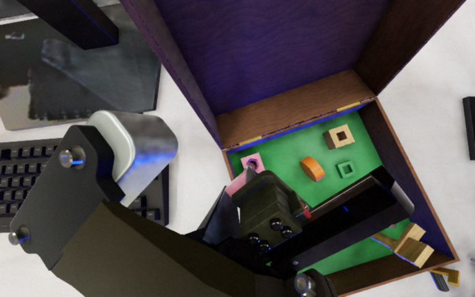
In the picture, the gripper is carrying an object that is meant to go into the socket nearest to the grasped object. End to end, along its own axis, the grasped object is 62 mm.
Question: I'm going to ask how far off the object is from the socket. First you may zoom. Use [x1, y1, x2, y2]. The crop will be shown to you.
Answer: [200, 120, 300, 220]
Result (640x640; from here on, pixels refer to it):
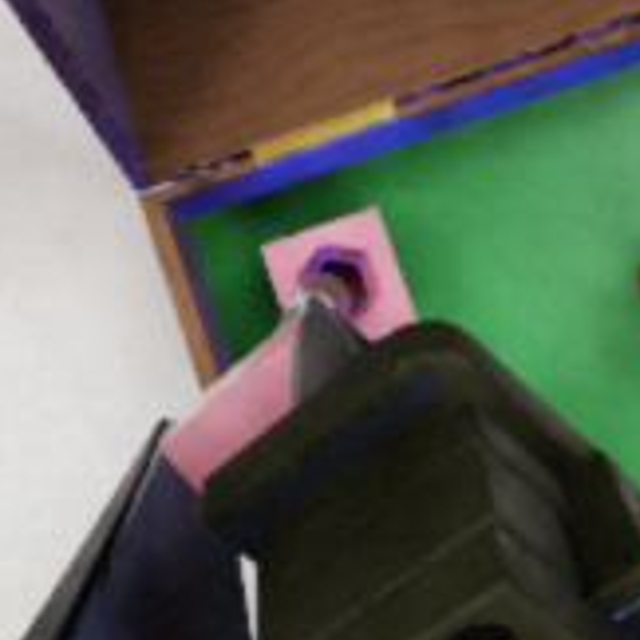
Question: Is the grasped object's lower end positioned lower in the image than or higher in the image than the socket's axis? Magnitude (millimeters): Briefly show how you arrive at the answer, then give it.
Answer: Bottom at (323, 298), socket at (338, 284)
Gap along the axis ≈ 3.0 mm
Pushed straight in, it lands at (323, 298)
Its miss has a component of 13.5 px toward the bottom of the picture
Scale that way ≈ 4.81 px/mm
Offset = 13.5 / 4.81 = 2.8 mm
=> Lower, 2.8 mm
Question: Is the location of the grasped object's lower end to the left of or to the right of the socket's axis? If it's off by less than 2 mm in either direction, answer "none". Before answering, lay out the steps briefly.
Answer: Bottom at (323, 298), socket at (338, 284)
Gap along the axis ≈ 3.0 mm
Pushed straight in, it lands at (323, 298)
Its miss has a component of 15.8 px to the left
Scale that way ≈ 4.81 px/mm
Offset = 15.8 / 4.81 = 3.3 mm
=> Left
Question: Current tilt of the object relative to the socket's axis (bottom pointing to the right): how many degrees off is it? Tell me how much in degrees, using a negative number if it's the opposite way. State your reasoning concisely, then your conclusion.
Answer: Bottom at (323, 298)
50 mm back along its center line: (266, 391)
If it were straight, that would be at (322, 289)
The difference has a component of 57.4 px to the left
At about 6.26 px/mm, that's 57.4 / 6.26 = 9.2 mm
Its upper end leans asin(9.2 / 50) = 11° that way, so its bottom points to the right
=> +11
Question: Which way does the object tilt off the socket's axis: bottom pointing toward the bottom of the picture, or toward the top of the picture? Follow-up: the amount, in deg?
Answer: Up, 19°
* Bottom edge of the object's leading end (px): (325, 324)
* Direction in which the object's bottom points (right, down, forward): [0.26, -0.20, 0.95]
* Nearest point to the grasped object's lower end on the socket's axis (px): (338, 284)
